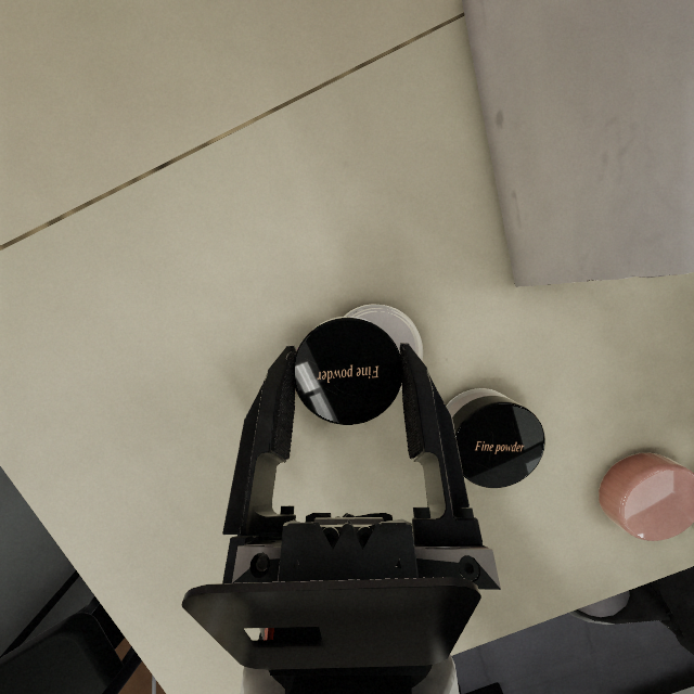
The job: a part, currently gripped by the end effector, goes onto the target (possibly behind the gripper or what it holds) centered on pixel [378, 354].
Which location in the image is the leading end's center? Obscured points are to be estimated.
(347, 367)

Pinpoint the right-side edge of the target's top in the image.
(423, 354)

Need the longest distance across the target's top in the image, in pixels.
92

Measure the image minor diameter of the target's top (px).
88

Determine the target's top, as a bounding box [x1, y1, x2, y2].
[332, 309, 423, 397]

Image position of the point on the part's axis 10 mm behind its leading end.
(347, 372)

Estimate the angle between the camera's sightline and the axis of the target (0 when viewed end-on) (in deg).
13.6

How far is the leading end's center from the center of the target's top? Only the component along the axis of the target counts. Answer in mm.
Hard to tell when looking along the axis: probably 0 to 10 mm. A look from the side would help.

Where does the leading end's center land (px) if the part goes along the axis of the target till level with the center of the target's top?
(347, 364)

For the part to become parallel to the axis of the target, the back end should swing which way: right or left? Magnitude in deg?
0.2° right

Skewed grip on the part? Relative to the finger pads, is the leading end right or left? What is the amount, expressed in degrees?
1.2° left

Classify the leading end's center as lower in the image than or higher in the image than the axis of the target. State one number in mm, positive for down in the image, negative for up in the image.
+5.6

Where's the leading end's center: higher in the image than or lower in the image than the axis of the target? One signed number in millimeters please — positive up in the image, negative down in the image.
-5.6

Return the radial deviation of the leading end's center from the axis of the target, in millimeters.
17.2
